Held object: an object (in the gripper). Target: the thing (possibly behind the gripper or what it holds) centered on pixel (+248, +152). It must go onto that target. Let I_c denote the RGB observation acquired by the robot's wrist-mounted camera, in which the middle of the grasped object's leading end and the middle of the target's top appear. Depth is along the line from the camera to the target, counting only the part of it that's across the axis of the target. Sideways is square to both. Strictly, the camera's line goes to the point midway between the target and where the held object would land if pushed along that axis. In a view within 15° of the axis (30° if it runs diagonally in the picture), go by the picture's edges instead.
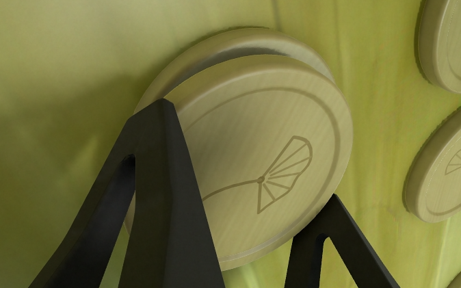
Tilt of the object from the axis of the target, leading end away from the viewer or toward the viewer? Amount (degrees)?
toward, 0.6°
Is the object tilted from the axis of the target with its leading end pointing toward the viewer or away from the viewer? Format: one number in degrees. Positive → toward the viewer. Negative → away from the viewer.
0.6
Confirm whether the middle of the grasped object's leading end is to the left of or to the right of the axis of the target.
left
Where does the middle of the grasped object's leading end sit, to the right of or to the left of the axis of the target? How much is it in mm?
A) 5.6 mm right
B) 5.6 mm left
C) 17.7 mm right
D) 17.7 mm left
B
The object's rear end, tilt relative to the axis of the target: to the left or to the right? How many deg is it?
left, 3.1°
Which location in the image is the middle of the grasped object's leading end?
(238, 167)
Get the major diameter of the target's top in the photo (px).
238 px
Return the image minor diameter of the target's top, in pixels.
172 px
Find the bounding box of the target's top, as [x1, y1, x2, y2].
[131, 36, 340, 243]
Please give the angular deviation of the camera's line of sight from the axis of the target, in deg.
44.8°
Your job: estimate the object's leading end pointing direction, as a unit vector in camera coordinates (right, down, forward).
[-0.44, -0.55, 0.71]
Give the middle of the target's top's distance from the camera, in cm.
13.3 cm
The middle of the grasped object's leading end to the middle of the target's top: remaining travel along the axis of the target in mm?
3.1 mm
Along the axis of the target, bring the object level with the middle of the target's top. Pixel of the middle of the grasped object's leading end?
(234, 162)
